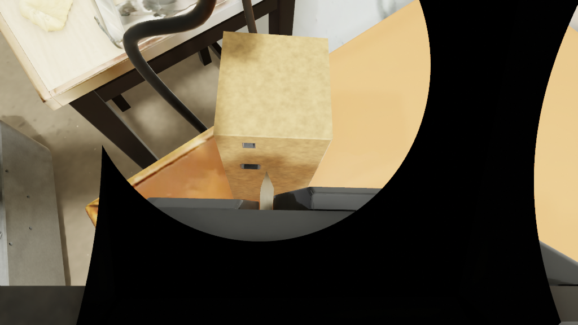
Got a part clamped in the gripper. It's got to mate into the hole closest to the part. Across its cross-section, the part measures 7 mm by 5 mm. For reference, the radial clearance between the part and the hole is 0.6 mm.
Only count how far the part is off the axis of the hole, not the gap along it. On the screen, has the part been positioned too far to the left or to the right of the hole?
It has been positioned too far to the right.

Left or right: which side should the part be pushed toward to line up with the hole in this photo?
left
